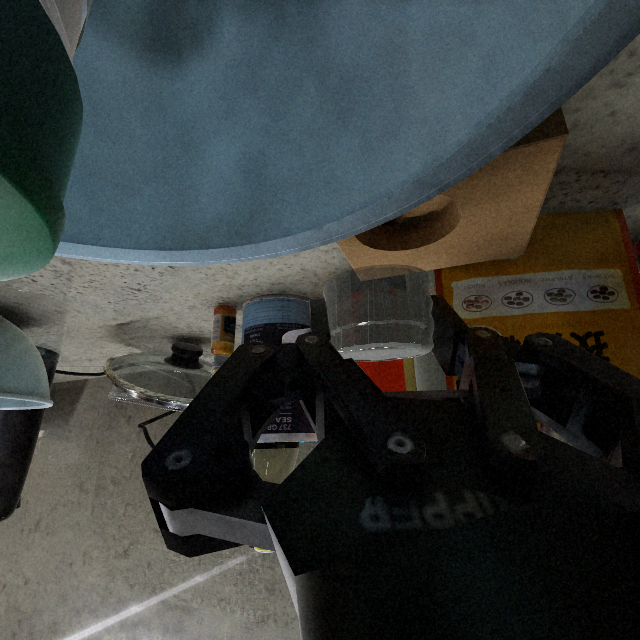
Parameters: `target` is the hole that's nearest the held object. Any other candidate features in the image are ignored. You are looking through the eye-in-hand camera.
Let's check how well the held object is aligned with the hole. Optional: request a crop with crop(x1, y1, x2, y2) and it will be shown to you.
crop(230, 70, 550, 390)
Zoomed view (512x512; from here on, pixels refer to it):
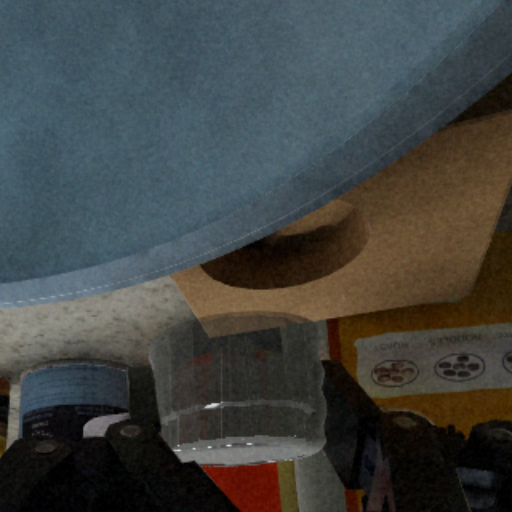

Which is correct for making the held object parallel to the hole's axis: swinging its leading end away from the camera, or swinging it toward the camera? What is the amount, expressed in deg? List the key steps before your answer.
If it were straight, the held object would be seen about 67° from end-on
It's seen about 71° from end-on
Its back end leans 71 - 67 = 4° away from the camera, so its leading end points toward the camera
So: 4 degrees away

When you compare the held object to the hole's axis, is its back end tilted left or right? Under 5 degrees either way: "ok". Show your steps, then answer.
Leading end at (232, 341)
30 mm back along its center line: (239, 440)
If it were straight, that would be at (239, 439)
The difference has a component of 0.6 px left
At about 3.55 px/mm, that's 0.6 / 3.55 = 0.2 mm
Its back end leans asin(0.2 / 30) = 0° that way
So: ok

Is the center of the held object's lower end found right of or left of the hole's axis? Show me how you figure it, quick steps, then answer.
Leading end at (232, 341), hole at (280, 249)
Gap along the axis ≈ 29.4 mm
Pushed straight in, it lands at (226, 255)
Its miss has a component of 54.7 px left
Scale that way ≈ 3.28 px/mm
Offset = 54.7 / 3.28 = 16.7 mm
So: Left

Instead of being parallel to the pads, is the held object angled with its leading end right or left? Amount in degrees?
0 degrees

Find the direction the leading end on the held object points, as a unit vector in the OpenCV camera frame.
[-0.03, -0.97, 0.23]

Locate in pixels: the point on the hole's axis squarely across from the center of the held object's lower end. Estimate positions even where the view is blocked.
(290, 335)
